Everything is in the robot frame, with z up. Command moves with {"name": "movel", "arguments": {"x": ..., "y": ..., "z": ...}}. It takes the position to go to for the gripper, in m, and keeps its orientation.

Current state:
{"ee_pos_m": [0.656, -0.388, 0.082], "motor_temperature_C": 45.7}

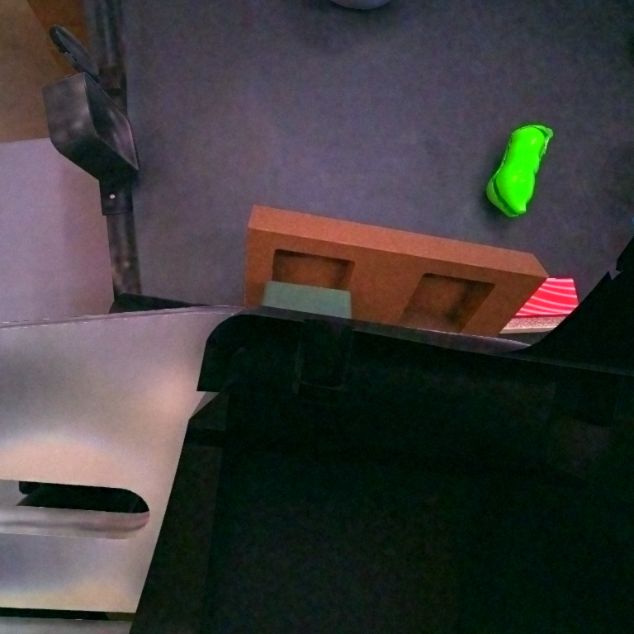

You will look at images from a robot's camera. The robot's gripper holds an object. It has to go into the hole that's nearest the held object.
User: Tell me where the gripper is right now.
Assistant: [0.656, -0.388, 0.082]
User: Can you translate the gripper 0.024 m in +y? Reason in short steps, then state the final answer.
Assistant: Now at [0.656, -0.388, 0.082]
Move by [0.000, 0.024, 0.000]
x: 0.656 + 0.000 = 0.656
y: -0.388 + 0.024 = -0.364
z: 0.082 + 0.000 = 0.082
Answer: {"name": "movel", "arguments": {"x": 0.656, "y": -0.364, "z": 0.082}}
